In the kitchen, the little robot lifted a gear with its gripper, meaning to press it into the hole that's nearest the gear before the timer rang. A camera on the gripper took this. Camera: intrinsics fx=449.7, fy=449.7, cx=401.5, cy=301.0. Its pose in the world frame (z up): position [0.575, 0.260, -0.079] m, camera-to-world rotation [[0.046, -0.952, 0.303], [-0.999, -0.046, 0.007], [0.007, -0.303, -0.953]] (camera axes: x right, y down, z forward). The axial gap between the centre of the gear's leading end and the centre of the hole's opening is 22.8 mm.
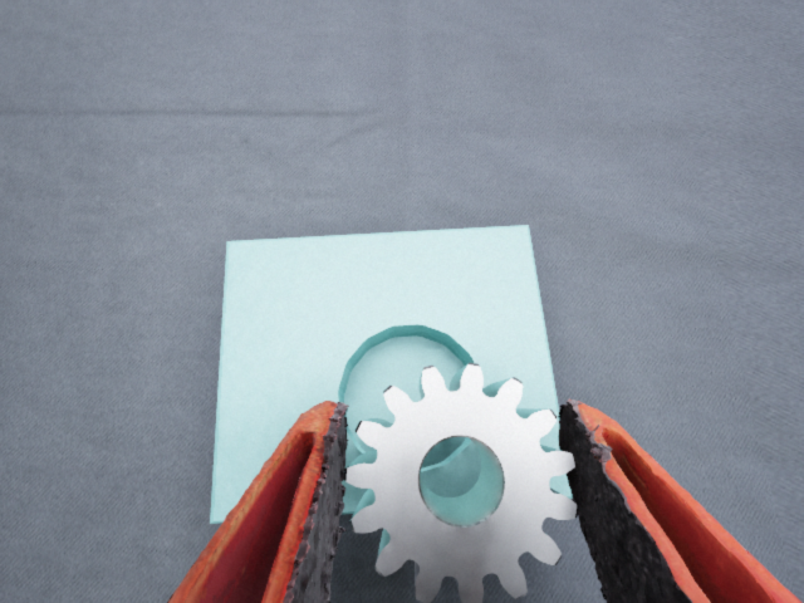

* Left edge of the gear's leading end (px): (358, 463)
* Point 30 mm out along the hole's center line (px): (414, 381)
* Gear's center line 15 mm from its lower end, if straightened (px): (456, 466)

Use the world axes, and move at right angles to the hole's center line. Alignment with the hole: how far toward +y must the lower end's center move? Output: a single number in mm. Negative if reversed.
9.0

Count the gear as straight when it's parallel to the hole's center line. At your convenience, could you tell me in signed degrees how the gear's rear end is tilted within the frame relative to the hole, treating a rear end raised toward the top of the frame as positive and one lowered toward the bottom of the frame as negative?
-4°

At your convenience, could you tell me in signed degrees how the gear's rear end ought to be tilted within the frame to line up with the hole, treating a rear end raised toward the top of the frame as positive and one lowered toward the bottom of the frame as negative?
+4°

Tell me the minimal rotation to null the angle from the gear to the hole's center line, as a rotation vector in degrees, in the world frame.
[1, 4, 0]
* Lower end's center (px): (449, 463)

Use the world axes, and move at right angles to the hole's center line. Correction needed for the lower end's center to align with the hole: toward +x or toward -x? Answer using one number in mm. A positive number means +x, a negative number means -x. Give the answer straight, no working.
17.8
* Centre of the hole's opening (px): (411, 394)

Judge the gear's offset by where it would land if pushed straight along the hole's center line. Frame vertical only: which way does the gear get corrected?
Toward the top

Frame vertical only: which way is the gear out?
Toward the bottom
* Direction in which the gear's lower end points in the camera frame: [0.02, 0.23, 0.97]
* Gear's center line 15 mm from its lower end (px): (455, 472)

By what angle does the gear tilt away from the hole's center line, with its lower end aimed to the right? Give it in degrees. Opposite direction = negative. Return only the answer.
1
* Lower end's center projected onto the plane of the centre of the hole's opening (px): (440, 460)

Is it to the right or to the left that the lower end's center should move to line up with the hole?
Left

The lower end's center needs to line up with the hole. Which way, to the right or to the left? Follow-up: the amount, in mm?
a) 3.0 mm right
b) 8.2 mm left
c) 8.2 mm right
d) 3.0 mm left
b
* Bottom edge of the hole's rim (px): (411, 472)
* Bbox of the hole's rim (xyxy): [339, 324, 483, 472]
